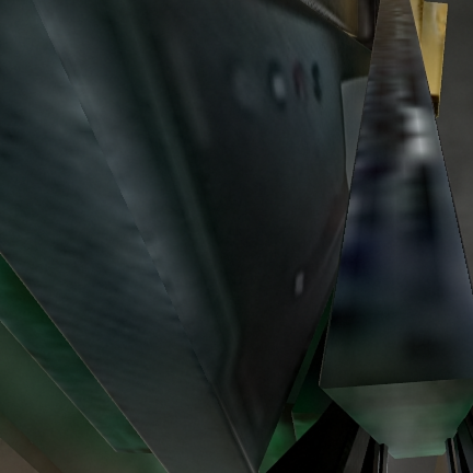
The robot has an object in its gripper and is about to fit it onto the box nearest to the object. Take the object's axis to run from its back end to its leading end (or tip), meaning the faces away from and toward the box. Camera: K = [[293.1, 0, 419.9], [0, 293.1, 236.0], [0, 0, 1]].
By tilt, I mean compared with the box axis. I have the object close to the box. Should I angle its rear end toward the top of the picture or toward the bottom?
Bottom
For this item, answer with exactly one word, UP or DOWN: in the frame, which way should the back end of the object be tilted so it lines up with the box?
DOWN
